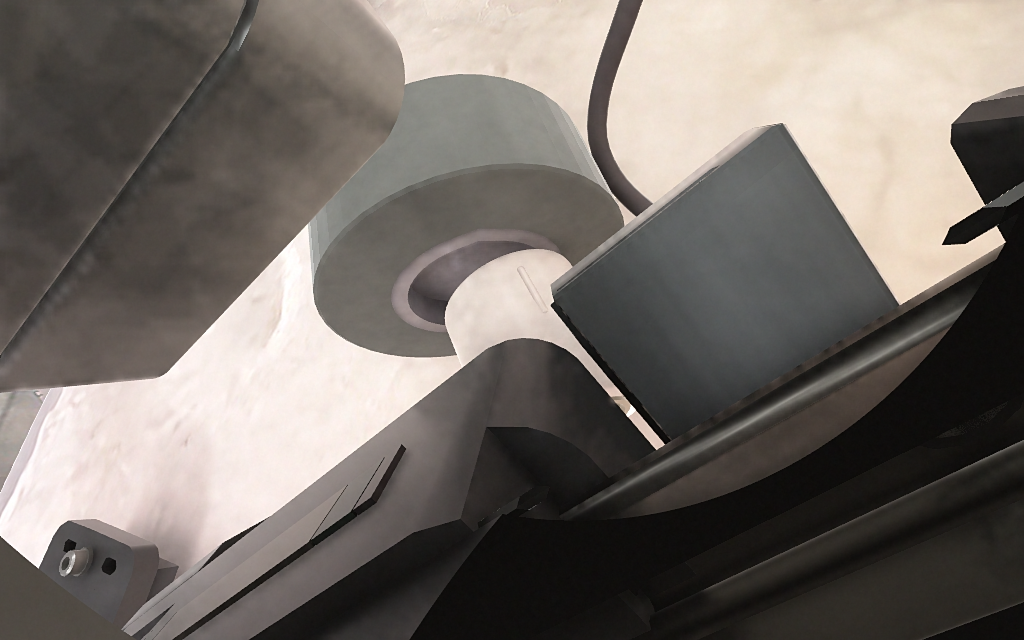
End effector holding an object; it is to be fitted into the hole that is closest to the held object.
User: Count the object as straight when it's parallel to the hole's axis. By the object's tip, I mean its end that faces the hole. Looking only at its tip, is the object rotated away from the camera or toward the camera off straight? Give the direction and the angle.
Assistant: Away from the camera, 5.8°
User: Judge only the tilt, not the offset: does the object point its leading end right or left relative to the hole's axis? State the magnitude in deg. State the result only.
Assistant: Left, 7.8°
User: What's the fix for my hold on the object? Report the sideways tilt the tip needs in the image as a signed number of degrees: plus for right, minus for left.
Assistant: 7.8°
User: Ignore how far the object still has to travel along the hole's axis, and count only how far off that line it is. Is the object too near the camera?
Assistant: No
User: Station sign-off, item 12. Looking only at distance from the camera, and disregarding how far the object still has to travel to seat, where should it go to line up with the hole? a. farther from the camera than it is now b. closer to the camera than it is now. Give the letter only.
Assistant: b
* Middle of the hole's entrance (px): [480, 288]
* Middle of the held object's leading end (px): [510, 299]
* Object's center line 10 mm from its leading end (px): [523, 324]
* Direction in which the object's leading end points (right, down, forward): [-0.39, -0.76, 0.53]
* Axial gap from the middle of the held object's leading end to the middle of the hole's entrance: 6 mm
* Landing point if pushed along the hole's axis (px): [505, 284]
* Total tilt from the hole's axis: 9.7°
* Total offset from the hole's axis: 8 mm
